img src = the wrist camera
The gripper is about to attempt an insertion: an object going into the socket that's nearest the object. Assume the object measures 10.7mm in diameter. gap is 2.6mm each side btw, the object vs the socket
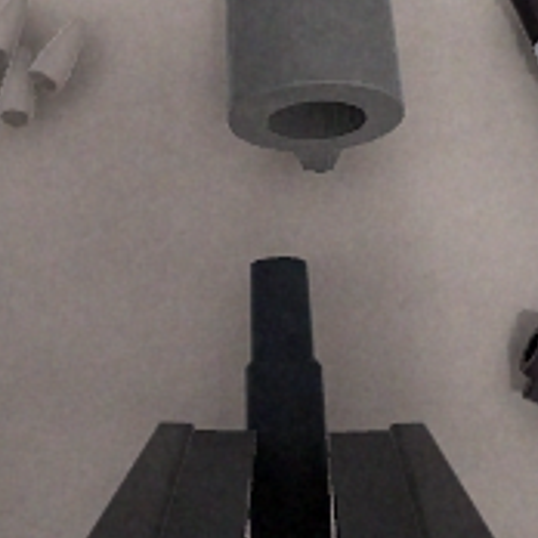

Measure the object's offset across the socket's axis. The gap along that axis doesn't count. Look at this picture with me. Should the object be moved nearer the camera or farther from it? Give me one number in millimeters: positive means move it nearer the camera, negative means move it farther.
-9 mm

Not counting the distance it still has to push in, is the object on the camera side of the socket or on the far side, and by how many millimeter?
On the camera side, 9 mm.

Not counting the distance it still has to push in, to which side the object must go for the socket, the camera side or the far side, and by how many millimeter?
To the far side, 9 mm.

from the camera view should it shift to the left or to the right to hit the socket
to the right

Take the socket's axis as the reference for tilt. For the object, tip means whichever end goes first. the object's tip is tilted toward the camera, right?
no
